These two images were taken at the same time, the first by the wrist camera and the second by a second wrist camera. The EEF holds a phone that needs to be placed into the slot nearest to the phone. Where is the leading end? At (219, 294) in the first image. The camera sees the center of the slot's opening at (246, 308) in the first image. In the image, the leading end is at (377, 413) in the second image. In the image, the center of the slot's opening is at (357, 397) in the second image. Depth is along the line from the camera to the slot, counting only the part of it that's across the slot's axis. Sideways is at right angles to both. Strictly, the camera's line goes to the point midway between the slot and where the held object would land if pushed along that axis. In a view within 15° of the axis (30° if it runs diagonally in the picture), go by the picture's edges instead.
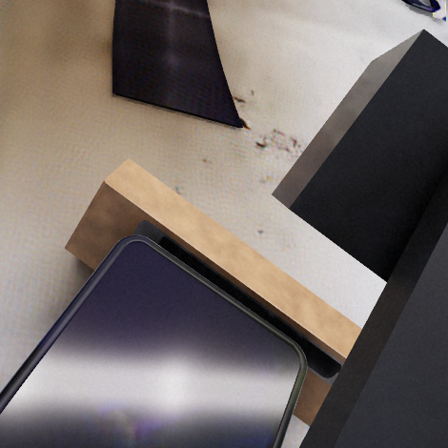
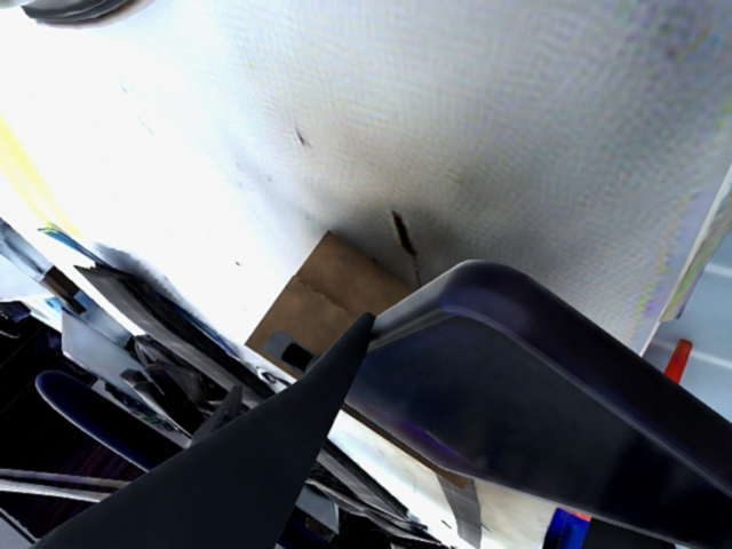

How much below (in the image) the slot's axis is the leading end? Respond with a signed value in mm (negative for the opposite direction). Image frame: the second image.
6.7
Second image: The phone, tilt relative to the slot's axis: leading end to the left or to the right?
Left
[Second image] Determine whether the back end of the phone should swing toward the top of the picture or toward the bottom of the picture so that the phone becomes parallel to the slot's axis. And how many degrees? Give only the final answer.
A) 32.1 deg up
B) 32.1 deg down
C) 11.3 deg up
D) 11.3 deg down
D
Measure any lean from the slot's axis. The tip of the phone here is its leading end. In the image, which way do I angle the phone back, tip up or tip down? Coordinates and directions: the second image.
Tip up
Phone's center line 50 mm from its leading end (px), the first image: (150, 421)
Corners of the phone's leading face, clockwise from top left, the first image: (141, 230), (305, 346), (293, 355), (133, 242)
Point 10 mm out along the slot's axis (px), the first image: (238, 326)
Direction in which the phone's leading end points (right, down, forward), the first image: [0.37, -0.58, 0.73]
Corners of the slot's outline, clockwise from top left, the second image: (291, 340), (432, 435), (421, 453), (279, 358)
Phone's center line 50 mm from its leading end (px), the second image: (417, 416)
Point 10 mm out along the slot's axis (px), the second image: (360, 402)
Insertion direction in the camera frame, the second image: [-0.16, 0.06, 0.99]
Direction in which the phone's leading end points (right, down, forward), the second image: [-0.25, 0.26, 0.93]
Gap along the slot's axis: 2.9 mm
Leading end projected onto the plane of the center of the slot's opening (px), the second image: (376, 412)
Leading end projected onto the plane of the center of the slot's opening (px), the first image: (221, 289)
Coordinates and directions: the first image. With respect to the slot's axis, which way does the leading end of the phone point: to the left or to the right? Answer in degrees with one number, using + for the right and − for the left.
0.8
